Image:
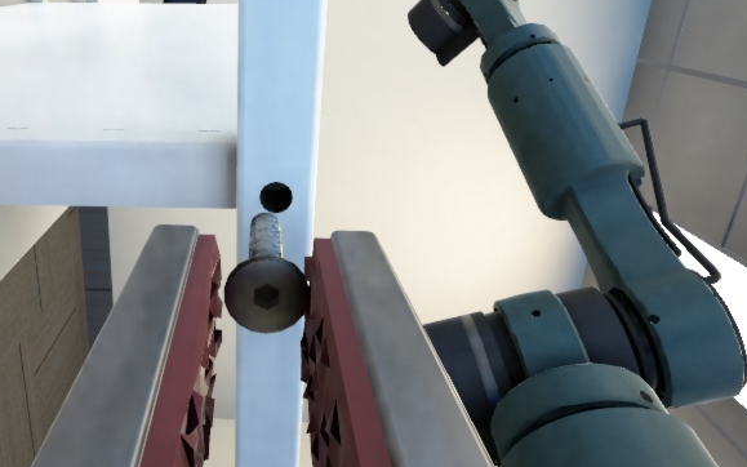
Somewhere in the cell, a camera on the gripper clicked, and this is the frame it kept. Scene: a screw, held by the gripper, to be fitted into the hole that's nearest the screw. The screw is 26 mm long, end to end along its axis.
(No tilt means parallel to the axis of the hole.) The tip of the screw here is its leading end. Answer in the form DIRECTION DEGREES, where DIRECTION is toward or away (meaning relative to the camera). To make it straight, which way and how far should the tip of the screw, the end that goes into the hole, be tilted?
toward 4
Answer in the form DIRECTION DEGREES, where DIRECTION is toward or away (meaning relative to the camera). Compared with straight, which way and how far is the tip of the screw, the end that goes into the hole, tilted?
away 4
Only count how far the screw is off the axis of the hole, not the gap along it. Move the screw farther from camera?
Yes
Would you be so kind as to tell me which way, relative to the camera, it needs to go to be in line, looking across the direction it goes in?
Away from the camera
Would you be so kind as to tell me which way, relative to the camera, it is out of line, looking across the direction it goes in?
Toward the camera
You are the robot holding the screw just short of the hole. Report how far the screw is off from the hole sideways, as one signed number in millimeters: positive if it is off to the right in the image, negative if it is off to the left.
-1.9 mm
